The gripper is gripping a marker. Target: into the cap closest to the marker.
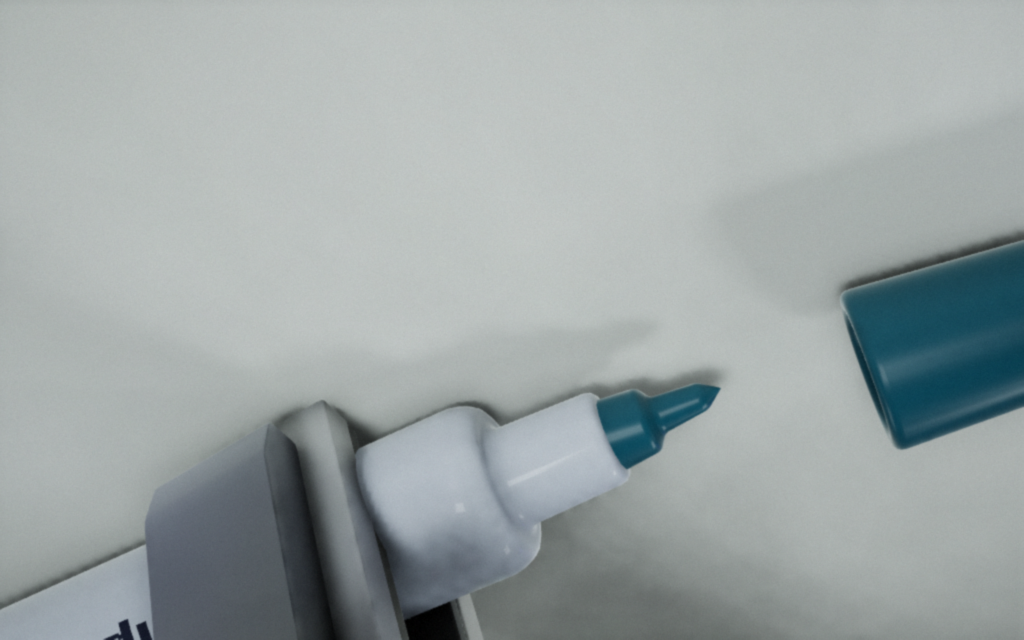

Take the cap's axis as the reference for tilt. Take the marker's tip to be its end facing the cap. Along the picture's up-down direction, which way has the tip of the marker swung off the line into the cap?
Upward
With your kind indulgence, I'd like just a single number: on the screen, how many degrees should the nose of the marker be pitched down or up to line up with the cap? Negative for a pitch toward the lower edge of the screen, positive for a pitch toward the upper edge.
-5°
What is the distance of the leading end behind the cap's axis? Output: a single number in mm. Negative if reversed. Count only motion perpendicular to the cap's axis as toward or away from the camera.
2.0
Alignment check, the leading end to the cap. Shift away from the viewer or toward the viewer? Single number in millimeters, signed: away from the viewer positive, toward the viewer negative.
-2.0
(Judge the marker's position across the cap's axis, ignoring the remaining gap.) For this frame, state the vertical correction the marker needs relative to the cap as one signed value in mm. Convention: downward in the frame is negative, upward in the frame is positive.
-2.8 mm
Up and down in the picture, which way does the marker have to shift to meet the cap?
Down
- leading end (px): (721, 388)
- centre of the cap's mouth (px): (865, 372)
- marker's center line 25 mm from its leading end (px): (500, 482)
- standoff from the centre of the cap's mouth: 13.6 mm
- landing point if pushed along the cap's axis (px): (854, 344)
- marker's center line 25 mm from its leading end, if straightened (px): (493, 462)
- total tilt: 5°
